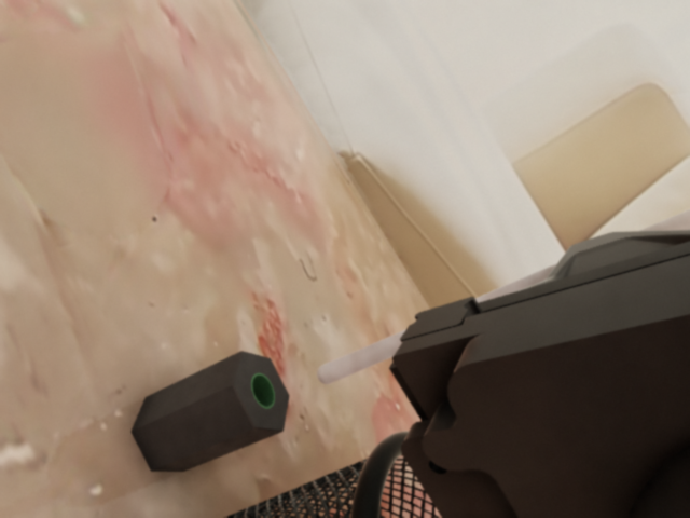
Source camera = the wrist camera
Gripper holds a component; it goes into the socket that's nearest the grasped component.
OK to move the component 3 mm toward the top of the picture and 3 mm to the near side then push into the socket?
Yes. It's already straight, so go ahead.
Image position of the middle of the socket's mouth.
(263, 390)
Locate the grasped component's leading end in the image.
(318, 377)
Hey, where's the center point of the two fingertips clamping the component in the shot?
(601, 253)
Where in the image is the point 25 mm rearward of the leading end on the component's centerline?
(386, 348)
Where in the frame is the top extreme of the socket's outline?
(257, 375)
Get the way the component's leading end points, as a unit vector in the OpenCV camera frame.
[-0.83, 0.42, 0.38]
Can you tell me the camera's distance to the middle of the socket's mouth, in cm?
19.7 cm
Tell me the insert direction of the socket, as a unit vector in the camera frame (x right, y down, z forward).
[-0.83, 0.42, 0.37]
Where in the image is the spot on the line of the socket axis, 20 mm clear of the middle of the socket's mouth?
(313, 368)
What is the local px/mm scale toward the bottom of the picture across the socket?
3.1
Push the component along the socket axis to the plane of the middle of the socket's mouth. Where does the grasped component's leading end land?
(271, 398)
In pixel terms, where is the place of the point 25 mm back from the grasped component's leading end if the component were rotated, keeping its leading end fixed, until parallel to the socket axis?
(386, 348)
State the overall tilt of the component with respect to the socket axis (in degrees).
0
